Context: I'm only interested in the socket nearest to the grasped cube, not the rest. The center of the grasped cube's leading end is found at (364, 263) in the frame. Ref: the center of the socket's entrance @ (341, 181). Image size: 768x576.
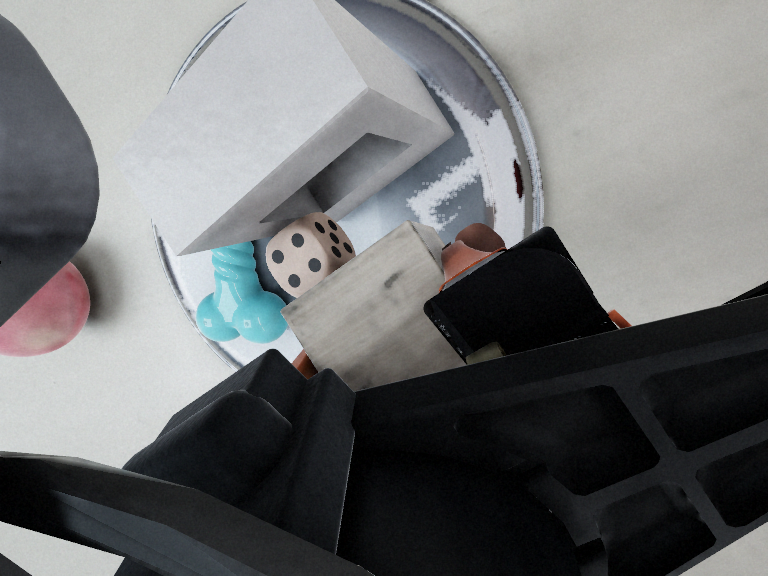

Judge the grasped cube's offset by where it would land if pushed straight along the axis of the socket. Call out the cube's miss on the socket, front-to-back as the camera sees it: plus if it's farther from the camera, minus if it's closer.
-18.5 mm
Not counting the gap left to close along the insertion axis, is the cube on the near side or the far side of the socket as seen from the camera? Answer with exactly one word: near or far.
near
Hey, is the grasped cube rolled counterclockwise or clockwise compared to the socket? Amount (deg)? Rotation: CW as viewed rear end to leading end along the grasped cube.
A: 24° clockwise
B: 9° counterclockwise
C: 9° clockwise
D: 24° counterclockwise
C
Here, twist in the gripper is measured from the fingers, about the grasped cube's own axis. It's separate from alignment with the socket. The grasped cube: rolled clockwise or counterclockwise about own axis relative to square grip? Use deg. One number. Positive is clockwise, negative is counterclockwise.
2
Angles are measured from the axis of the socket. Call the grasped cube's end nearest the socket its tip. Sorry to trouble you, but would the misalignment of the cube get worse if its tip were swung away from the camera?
Yes
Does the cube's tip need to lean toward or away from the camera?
It needs to lean toward the camera.
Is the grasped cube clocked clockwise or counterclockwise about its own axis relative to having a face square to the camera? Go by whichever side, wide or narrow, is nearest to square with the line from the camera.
Counterclockwise
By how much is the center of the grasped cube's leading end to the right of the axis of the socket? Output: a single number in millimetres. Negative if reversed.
-8.9
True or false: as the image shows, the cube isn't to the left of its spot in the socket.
False
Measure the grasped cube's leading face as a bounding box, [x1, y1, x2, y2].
[278, 218, 432, 310]
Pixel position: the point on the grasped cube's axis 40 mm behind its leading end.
(428, 362)
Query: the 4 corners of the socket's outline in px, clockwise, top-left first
(256, 223), (367, 132), (412, 144), (323, 213)
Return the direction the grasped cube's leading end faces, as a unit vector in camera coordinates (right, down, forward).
[-0.54, -0.84, 0.06]
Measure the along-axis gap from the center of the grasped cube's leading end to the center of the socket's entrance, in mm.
32.3 mm
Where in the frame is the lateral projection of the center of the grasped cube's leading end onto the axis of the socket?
(386, 252)
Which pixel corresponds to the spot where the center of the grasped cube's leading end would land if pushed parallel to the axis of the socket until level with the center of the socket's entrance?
(313, 183)
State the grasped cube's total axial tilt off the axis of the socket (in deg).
4°
